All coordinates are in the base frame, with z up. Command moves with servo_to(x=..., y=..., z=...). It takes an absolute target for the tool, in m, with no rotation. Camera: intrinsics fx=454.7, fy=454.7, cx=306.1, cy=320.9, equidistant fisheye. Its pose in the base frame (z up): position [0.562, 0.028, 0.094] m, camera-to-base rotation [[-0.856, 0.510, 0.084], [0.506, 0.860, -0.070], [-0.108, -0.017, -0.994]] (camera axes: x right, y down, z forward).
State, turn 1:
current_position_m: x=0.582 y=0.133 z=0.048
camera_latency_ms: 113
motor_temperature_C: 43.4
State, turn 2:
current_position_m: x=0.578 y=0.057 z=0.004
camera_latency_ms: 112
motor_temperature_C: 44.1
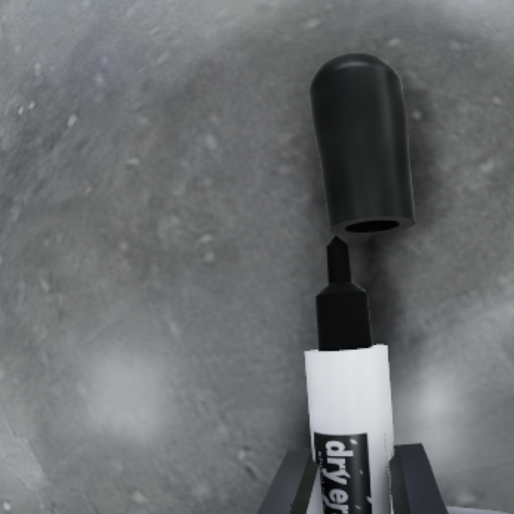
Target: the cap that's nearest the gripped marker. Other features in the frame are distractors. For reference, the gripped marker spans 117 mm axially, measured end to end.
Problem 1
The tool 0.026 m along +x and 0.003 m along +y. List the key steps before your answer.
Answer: Now at x=0.578 y=0.057 z=0.004
Move by x=0.026 y=0.003 z=0.000
x: 0.578 + 0.026 = 0.604
y: 0.057 + 0.003 = 0.060
z: 0.004 + 0.000 = 0.004
Answer: servo_to(x=0.604, y=0.060, z=0.004)

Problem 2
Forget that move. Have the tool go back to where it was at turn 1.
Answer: servo_to(x=0.582, y=0.133, z=0.048)

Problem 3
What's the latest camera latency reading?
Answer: 112 ms
